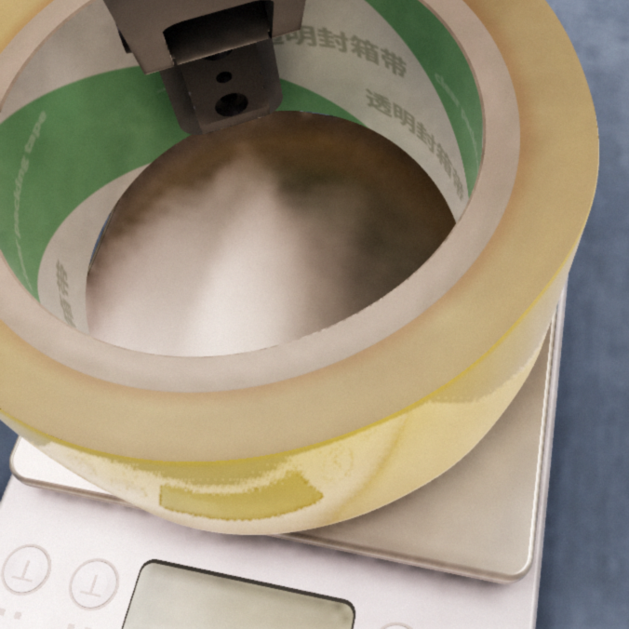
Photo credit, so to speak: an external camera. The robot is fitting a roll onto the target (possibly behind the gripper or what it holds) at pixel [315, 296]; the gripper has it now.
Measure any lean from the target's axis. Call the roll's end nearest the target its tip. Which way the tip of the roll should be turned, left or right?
It should be turned to the left.
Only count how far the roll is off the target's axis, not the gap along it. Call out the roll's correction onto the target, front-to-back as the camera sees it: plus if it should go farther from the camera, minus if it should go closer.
-4.0 mm
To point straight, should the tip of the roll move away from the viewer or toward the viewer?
toward
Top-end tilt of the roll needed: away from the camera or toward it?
The top end needs tilting 2° away from the camera.
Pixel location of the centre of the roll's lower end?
(279, 264)
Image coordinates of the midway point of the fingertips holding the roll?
(210, 48)
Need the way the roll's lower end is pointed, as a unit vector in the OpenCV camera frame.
[0.05, 0.47, 0.88]
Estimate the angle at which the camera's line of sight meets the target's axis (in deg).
29 degrees
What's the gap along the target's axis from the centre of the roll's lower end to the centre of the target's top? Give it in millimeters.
8.6 mm
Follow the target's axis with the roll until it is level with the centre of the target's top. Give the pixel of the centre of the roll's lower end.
(283, 284)
